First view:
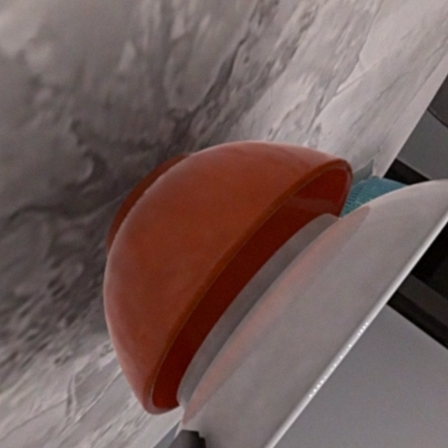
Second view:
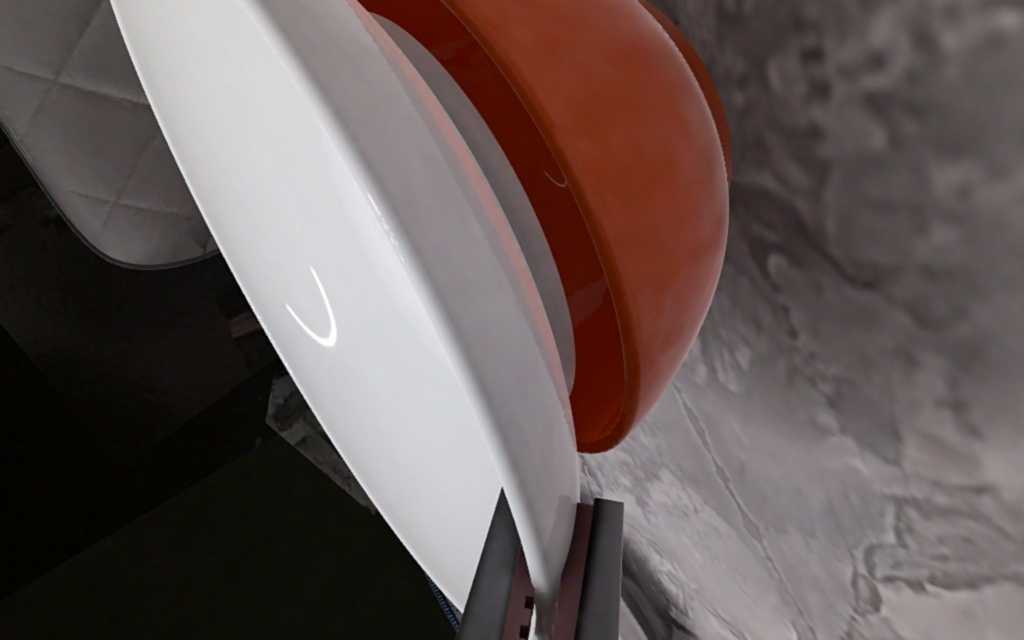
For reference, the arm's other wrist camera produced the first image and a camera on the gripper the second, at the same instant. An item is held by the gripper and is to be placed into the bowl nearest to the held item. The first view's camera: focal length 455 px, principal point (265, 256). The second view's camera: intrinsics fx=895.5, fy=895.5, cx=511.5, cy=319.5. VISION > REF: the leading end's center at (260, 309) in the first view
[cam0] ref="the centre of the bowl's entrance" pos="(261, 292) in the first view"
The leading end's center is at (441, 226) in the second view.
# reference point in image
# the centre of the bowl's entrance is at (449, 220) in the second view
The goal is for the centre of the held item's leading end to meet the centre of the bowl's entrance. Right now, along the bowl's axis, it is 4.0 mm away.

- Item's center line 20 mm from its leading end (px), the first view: (302, 343)
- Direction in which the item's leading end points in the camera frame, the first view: [-0.76, -0.60, 0.24]
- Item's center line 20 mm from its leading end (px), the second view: (354, 271)
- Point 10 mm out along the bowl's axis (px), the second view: (409, 242)
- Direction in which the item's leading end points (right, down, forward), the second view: [0.81, -0.48, 0.34]
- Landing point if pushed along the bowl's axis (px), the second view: (457, 217)
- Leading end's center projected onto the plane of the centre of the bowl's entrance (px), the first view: (252, 302)

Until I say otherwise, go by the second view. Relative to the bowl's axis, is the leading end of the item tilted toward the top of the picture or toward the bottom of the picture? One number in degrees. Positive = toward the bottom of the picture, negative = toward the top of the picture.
1.0

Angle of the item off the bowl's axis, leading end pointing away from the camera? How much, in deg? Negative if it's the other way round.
0.2

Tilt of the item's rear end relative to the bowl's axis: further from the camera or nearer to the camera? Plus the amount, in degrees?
0.2° nearer

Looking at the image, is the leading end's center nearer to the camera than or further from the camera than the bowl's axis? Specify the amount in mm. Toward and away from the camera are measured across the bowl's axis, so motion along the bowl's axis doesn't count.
4.9 mm nearer

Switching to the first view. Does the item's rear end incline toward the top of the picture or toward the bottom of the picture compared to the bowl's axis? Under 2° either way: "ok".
ok
